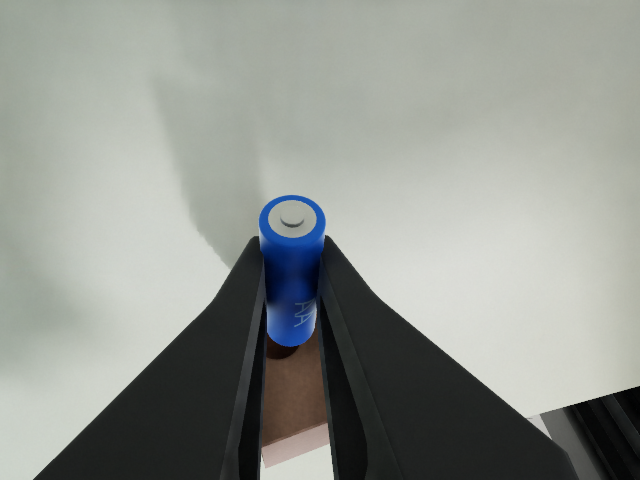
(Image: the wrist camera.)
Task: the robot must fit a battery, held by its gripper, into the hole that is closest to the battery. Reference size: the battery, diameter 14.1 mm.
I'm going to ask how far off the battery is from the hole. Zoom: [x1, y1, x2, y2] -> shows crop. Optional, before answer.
[180, 200, 400, 420]
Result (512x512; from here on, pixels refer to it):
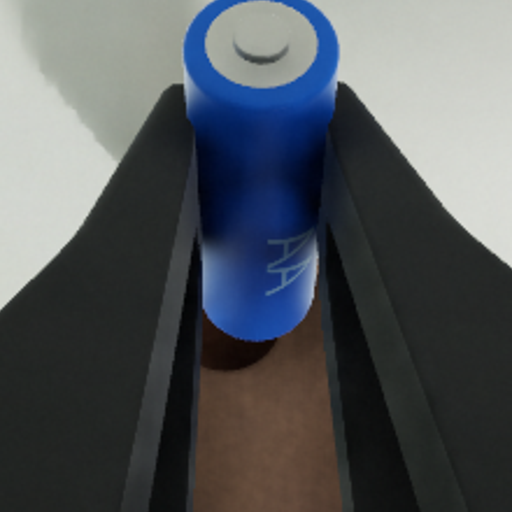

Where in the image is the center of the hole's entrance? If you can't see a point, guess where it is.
x=226, y=317

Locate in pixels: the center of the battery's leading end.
x=256, y=291

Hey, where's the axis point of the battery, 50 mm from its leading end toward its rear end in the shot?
x=261, y=37

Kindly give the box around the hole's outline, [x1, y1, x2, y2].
[170, 266, 282, 371]

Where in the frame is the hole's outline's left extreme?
x=169, y=318

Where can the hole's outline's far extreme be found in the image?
x=226, y=266

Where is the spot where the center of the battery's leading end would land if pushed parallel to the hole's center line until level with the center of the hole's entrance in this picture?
x=256, y=330

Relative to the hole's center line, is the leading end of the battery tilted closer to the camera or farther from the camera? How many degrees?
Closer, 2°

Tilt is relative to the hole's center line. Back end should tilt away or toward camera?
toward

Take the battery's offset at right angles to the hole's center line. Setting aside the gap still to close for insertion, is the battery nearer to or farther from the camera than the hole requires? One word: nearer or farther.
nearer

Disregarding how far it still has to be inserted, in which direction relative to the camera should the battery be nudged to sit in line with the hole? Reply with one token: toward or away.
away
